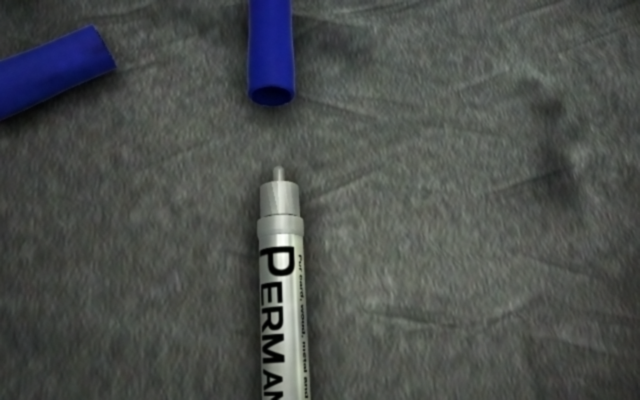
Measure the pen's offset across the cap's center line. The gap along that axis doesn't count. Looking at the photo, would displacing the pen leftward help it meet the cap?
Yes

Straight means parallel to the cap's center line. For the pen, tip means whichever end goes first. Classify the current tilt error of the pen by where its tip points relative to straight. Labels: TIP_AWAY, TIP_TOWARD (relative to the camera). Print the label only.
TIP_AWAY

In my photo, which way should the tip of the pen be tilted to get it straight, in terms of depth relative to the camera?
Toward the camera

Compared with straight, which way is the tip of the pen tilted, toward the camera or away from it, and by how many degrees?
Away from the camera, 3°
